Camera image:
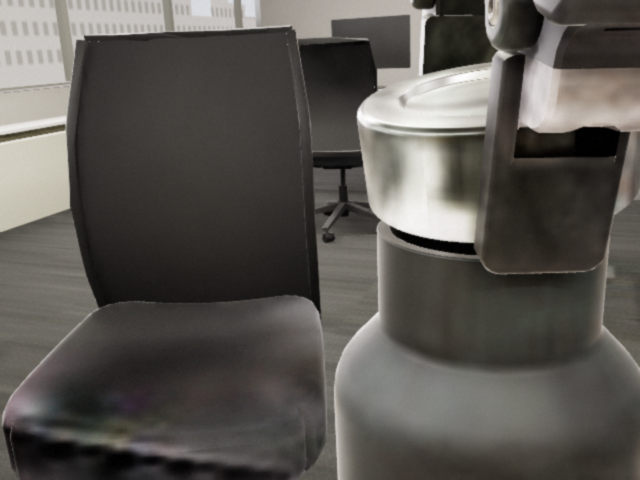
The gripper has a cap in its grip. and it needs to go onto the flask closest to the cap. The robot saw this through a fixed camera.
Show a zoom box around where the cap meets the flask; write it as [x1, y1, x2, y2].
[250, 10, 640, 400]
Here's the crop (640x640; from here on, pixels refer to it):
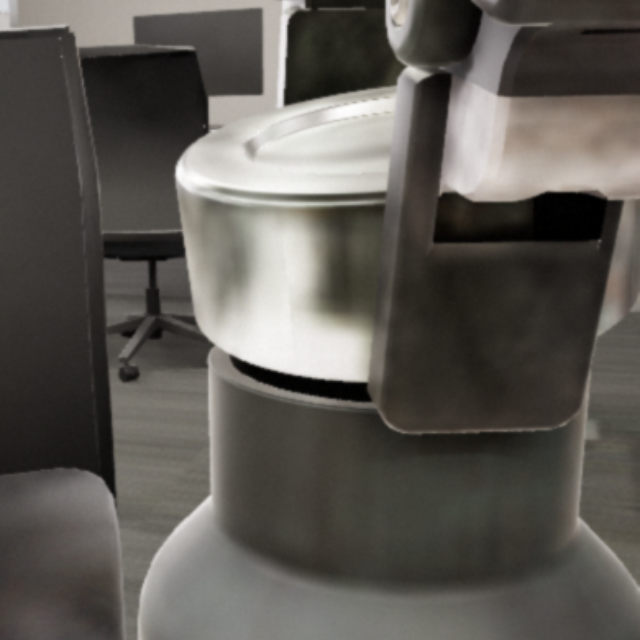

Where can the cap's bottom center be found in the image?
[405, 290]

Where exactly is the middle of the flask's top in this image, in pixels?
[391, 352]

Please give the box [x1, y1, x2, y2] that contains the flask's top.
[209, 310, 591, 410]

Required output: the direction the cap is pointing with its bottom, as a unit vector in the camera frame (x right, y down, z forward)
[0.16, 0.90, 0.41]

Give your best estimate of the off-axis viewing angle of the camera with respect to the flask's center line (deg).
75 deg

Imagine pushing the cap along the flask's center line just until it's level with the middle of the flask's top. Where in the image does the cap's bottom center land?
[403, 344]

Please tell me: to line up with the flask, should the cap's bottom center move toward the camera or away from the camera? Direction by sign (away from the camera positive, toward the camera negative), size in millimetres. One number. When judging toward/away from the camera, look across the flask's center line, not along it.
-4.0

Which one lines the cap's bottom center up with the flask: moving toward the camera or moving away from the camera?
Toward

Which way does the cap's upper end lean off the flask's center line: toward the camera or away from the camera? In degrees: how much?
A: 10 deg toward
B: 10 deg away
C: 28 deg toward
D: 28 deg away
A

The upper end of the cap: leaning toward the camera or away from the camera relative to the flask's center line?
Toward

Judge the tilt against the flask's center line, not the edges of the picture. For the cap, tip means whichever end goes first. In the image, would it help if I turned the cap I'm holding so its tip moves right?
No

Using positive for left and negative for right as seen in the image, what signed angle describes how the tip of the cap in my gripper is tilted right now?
-4°
